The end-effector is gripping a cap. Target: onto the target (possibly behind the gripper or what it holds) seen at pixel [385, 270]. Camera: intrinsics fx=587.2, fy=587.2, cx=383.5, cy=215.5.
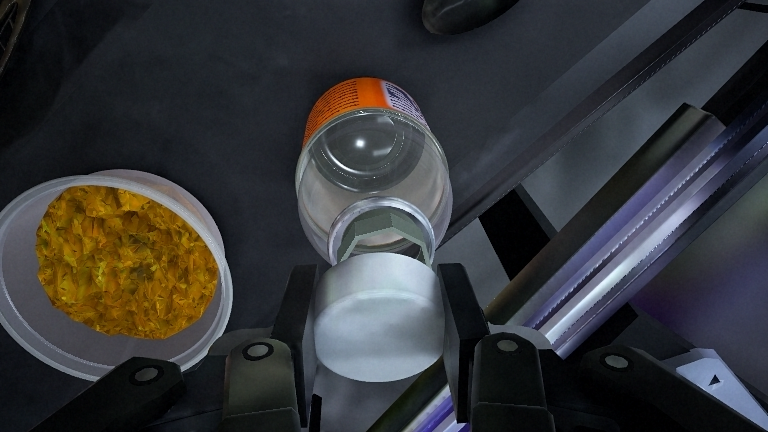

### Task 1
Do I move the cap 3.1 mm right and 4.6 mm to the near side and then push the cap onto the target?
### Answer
No. That move goes the wrong way. Tilt the cap's back end 15° to the near side, pivoting on its leading end. Shift the cap 3.1 mm right and 4.6 mm to the far side. Then guide it straight on.

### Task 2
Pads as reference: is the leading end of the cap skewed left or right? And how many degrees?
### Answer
1° left
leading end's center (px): [378, 300]
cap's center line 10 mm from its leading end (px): [380, 330]
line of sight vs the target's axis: 30°
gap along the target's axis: 23.0 mm
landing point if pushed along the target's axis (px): [373, 258]
